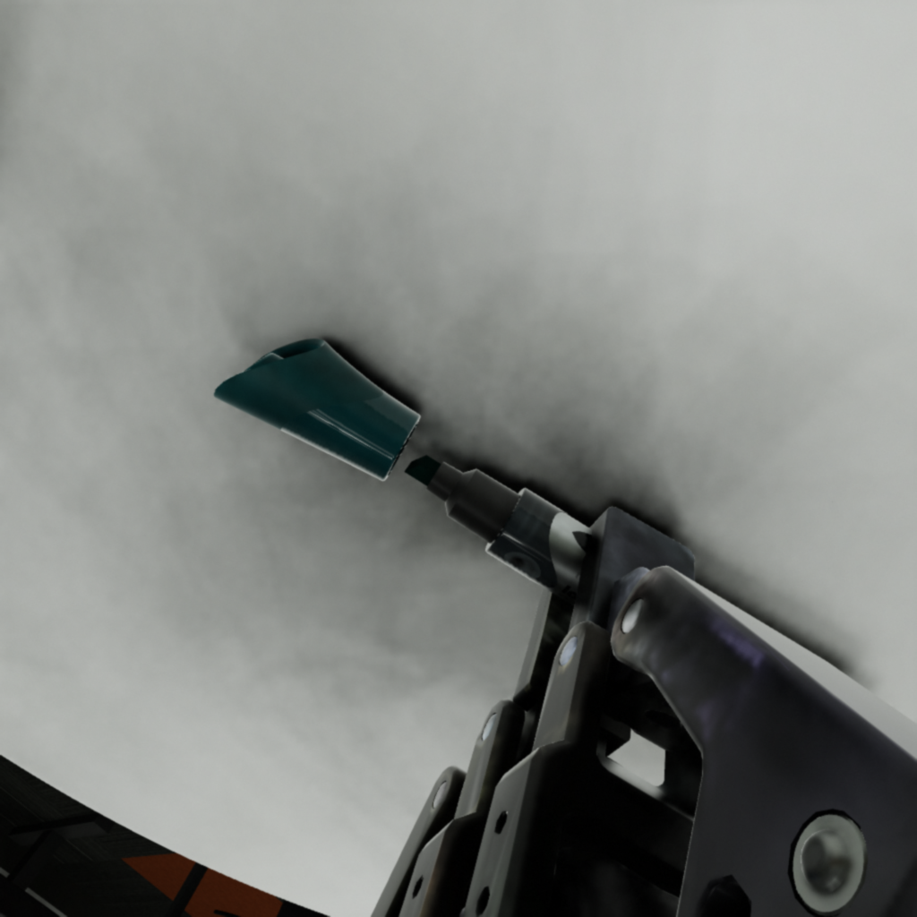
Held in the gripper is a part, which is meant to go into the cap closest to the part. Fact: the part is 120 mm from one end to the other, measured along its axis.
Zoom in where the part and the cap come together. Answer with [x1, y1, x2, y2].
[350, 330, 580, 560]
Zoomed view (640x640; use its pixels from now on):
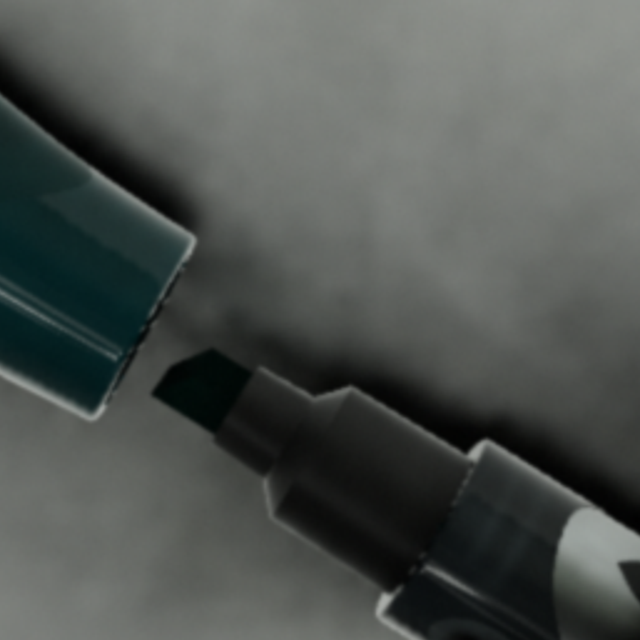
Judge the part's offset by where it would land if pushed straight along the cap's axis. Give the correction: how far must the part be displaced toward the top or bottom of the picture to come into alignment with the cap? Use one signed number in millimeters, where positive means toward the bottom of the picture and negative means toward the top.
-1.9 mm
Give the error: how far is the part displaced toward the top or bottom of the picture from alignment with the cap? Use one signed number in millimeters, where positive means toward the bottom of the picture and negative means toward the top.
+1.9 mm
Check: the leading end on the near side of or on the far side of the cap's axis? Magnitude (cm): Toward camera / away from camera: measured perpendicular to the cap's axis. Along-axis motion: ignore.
Unclear from this view: somewhere between 1.20 cm to the near side and 1.10 cm to the far side. A closer look or another angle would help.
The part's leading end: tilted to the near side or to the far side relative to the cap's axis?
far side
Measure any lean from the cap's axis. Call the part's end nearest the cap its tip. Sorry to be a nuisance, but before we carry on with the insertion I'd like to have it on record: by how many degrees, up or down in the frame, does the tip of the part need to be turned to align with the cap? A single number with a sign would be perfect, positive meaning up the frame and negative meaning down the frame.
-2.8°
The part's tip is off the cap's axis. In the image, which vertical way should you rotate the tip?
Down
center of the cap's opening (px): [146, 330]
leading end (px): [165, 369]
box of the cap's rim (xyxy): [103, 253, 188, 406]
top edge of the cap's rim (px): [189, 253]
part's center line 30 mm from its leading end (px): [488, 570]
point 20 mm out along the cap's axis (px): [370, 455]
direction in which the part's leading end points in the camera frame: [-0.85, -0.53, 0.01]
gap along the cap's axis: 0.28 cm
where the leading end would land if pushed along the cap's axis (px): [135, 352]
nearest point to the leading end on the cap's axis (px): [177, 347]
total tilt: 4.3 degrees
